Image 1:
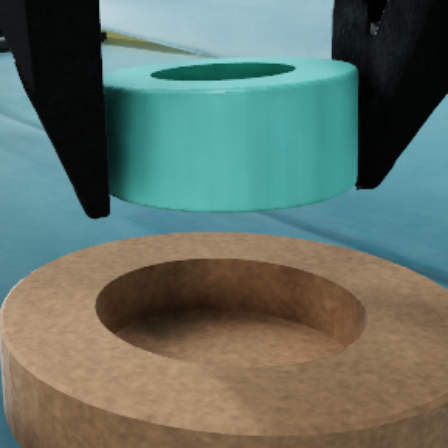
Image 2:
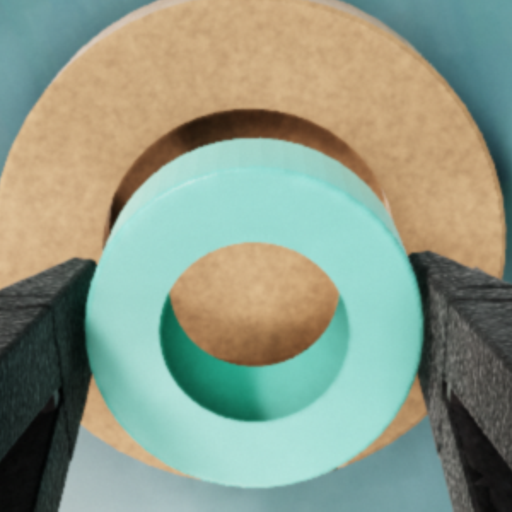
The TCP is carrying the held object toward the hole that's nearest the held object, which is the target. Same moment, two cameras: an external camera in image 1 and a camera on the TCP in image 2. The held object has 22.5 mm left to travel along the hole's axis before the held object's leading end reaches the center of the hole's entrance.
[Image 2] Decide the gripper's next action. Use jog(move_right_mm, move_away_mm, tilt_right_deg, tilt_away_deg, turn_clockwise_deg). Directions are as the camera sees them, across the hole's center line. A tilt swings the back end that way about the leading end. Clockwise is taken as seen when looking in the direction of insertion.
jog(-0.5, 2.3, 1, 1, 0)
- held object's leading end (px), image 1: (224, 179)
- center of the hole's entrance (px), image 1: (225, 304)
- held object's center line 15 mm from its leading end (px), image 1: (221, 94)
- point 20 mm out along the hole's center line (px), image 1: (226, 196)
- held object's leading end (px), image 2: (254, 286)
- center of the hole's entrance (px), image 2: (249, 252)
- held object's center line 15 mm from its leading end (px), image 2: (254, 322)
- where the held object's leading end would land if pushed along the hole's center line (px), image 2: (252, 238)
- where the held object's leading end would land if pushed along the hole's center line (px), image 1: (223, 299)
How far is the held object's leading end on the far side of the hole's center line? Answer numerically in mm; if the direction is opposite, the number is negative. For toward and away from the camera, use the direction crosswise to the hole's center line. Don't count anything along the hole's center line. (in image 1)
2
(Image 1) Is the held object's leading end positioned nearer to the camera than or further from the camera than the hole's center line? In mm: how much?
further, 2 mm
